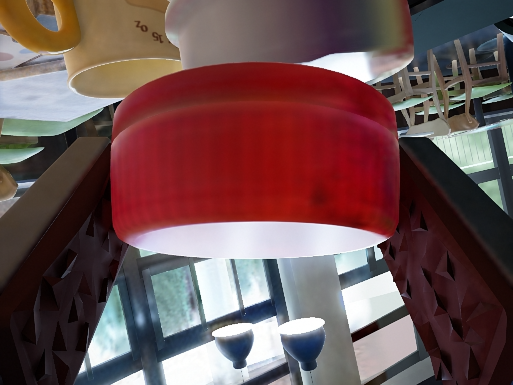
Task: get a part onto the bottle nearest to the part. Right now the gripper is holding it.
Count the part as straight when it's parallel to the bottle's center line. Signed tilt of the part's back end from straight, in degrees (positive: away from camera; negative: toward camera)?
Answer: -15°

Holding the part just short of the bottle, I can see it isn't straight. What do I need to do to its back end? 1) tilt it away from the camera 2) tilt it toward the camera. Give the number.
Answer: 1

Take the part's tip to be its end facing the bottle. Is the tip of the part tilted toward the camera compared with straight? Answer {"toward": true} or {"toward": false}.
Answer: {"toward": false}

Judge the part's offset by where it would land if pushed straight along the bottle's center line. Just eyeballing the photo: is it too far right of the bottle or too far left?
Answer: It's too far left.

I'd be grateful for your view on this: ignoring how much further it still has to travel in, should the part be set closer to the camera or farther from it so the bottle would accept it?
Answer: farther

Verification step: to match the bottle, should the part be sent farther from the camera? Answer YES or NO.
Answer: YES

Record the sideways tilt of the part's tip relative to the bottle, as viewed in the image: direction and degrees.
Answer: Right, 10°
